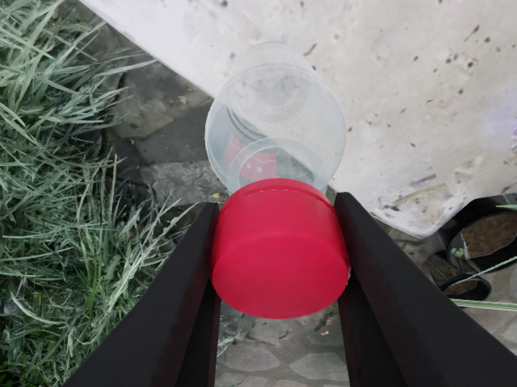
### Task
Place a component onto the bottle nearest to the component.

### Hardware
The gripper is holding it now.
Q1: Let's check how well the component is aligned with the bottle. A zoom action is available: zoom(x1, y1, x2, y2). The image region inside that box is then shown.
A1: zoom(190, 150, 380, 340)
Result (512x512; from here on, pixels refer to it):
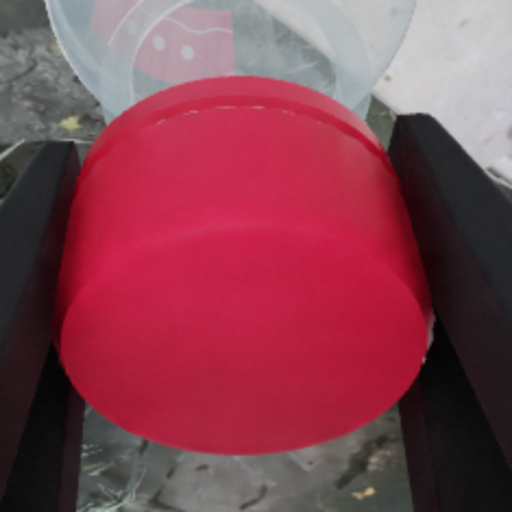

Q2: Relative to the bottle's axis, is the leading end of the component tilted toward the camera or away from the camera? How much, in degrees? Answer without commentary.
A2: Toward, 4°

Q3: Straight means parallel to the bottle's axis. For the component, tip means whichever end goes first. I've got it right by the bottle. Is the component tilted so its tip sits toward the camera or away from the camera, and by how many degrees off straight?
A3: Tip toward the camera, 4°

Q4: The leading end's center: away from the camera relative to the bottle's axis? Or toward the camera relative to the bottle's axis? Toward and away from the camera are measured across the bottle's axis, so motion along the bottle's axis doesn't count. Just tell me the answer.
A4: Away

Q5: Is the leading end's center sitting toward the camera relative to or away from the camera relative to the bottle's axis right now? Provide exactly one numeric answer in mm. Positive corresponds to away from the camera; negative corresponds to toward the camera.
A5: 0.8

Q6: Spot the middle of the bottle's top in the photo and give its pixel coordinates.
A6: (237,173)

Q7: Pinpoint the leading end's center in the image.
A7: (234,208)

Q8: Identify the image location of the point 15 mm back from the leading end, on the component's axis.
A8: (240,329)

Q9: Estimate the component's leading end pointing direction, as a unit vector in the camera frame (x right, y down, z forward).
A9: [0.02, -0.58, 0.81]

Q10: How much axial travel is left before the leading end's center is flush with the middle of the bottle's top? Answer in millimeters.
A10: 4.8 mm

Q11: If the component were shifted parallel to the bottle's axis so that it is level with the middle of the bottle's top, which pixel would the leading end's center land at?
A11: (233,179)
